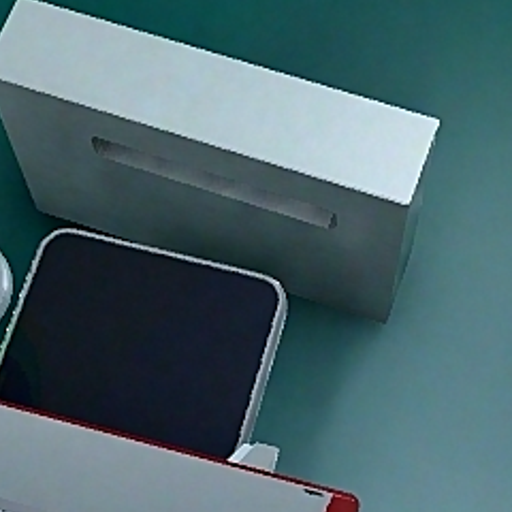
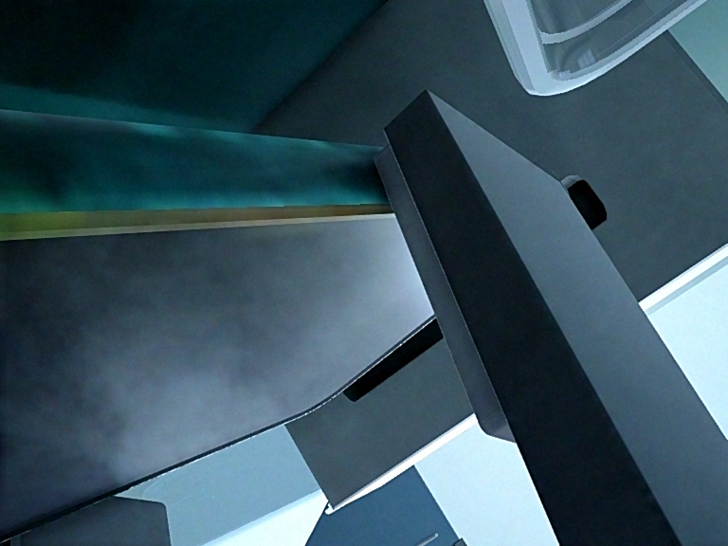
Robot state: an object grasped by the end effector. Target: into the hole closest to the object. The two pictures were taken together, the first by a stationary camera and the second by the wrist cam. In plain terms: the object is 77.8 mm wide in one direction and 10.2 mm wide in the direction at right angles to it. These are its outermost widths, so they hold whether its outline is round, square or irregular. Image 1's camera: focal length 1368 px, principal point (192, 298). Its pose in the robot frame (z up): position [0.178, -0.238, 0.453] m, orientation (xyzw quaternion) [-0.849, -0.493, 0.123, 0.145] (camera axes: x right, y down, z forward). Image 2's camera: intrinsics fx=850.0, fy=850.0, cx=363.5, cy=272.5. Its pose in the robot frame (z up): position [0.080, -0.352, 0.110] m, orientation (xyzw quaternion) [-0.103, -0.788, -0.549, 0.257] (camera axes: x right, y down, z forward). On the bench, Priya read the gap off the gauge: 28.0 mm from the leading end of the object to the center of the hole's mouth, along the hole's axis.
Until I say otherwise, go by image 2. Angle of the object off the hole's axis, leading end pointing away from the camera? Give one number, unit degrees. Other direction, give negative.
-3
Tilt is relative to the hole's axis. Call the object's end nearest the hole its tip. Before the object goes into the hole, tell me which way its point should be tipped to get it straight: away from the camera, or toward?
Away
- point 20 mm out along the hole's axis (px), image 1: (189, 238)
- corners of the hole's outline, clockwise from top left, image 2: (324, 361), (577, 168), (611, 215), (350, 405)
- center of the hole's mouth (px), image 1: (212, 182)
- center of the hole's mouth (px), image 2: (456, 294)
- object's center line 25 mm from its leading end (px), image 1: (145, 328)
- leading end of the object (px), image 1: (169, 255)
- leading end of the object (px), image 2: (427, 296)
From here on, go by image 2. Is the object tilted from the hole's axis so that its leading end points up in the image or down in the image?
up
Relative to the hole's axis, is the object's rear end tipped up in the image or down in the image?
down
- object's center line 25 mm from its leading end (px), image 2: (370, 311)
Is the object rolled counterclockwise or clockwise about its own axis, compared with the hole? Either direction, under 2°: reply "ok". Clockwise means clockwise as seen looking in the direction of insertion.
ok
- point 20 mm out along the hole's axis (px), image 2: (424, 296)
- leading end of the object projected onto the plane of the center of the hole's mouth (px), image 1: (202, 176)
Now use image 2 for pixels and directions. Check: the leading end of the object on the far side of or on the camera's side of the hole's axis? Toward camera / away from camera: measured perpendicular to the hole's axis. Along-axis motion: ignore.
camera's side
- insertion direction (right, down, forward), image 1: [0.36, -0.88, 0.32]
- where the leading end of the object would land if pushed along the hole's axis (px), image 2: (471, 294)
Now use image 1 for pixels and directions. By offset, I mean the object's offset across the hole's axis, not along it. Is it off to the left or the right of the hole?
left
